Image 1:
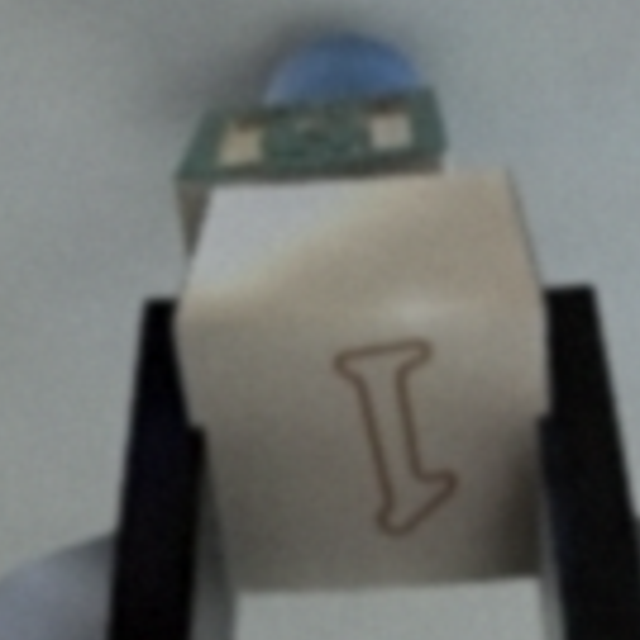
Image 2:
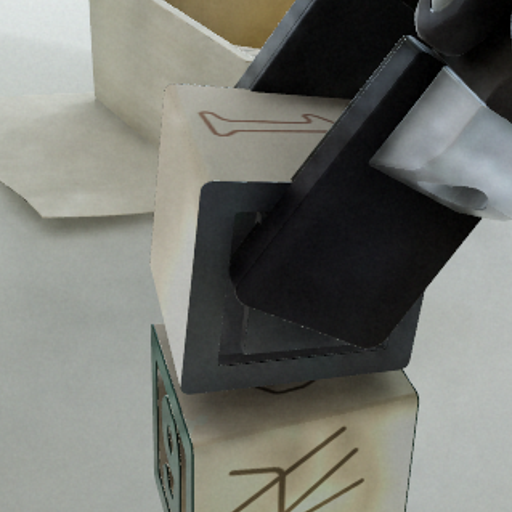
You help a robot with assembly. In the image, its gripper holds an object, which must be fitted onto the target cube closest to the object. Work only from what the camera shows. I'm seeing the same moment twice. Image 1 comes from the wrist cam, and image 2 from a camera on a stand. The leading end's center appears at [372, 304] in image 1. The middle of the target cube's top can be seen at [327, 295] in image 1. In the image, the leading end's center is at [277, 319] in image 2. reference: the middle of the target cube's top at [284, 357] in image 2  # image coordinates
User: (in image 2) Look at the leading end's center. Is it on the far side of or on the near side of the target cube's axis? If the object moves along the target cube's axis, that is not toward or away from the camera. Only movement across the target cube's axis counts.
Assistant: far side
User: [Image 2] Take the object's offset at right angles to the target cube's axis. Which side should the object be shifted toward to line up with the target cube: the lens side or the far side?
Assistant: the lens side
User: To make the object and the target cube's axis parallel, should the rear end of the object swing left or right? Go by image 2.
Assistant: left
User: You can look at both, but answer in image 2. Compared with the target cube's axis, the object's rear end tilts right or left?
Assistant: right
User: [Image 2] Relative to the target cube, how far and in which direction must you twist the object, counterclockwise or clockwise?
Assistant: Twist it 2° counterclockwise.
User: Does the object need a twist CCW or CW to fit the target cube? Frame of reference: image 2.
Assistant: It needs a 2° twist CCW.
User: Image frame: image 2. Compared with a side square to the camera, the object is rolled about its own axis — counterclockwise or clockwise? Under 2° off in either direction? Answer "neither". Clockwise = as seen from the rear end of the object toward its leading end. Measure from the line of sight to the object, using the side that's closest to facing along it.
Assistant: counterclockwise
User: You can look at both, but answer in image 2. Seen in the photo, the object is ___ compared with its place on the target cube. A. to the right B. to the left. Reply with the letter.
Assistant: B
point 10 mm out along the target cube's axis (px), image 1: [324, 331]
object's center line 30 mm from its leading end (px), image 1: [367, 465]
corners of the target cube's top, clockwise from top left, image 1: [170, 177], [449, 148], [478, 401], [215, 427]
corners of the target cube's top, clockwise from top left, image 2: [149, 321], [354, 288], [421, 394], [190, 449]
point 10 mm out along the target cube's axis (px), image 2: [285, 300]
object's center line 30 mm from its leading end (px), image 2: [305, 136]
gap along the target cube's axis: 3.6 mm
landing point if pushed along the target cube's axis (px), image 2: [276, 338]
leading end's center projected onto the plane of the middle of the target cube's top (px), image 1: [372, 292]
